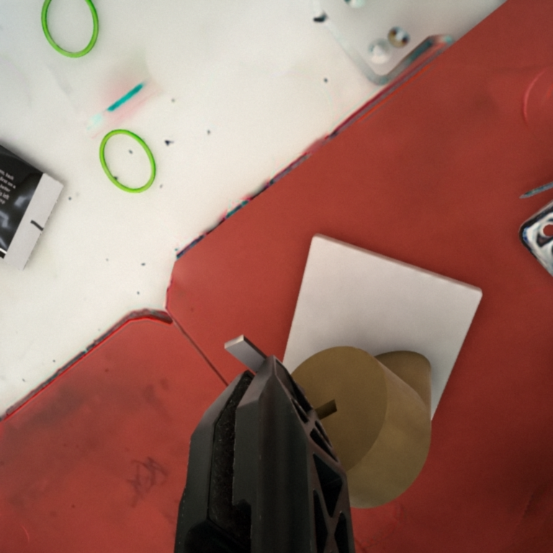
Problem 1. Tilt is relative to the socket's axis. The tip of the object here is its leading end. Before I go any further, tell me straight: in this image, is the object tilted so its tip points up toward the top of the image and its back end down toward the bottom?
No
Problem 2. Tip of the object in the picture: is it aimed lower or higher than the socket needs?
lower
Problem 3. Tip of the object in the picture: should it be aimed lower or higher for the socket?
higher
